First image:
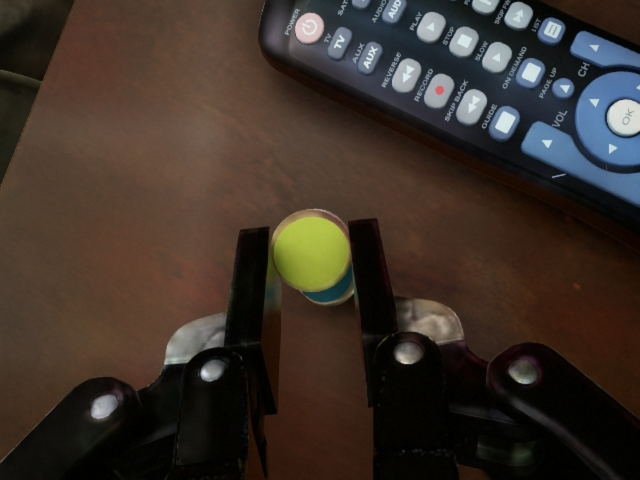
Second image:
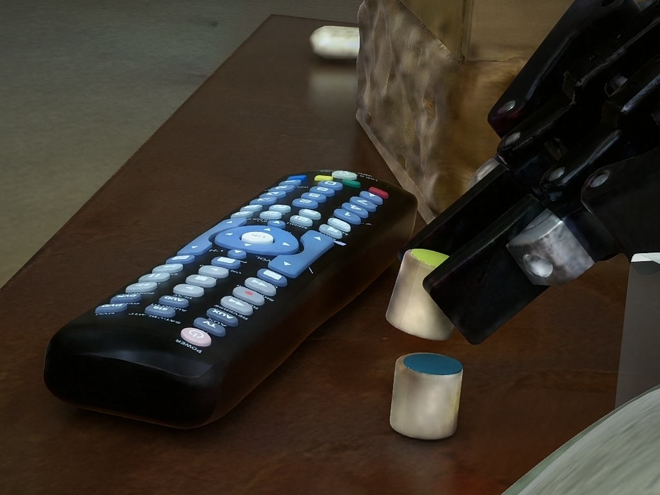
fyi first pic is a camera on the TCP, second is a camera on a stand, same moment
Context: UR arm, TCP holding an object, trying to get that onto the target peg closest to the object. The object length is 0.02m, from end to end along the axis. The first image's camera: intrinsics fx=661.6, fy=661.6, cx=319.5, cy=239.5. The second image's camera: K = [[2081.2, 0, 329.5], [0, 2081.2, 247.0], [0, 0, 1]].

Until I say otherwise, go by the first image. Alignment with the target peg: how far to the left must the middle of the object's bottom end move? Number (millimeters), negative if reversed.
-2.4

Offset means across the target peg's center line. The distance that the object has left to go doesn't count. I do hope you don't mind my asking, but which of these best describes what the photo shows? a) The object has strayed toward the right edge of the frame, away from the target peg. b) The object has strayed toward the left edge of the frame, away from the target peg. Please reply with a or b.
b

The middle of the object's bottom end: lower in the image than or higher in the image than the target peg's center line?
Higher

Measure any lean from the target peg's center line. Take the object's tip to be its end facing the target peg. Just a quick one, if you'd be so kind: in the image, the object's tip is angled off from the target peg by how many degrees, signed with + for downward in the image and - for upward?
-11.4°

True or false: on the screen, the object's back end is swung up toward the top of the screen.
False
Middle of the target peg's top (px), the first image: (326, 268)
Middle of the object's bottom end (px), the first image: (314, 245)
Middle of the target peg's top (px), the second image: (429, 362)
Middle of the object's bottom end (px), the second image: (418, 327)
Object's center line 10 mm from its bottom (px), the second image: (428, 293)
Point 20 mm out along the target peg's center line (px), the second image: (437, 292)
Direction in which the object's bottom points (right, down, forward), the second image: [-0.28, 0.93, 0.25]
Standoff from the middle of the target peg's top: 10.7 mm
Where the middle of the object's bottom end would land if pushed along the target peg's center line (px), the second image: (414, 365)
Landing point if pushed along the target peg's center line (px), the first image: (317, 251)

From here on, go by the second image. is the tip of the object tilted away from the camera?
no

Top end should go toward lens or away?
toward

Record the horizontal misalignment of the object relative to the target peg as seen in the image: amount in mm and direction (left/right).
4.0 mm left

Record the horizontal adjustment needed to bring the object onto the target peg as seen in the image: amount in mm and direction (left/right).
4.0 mm right
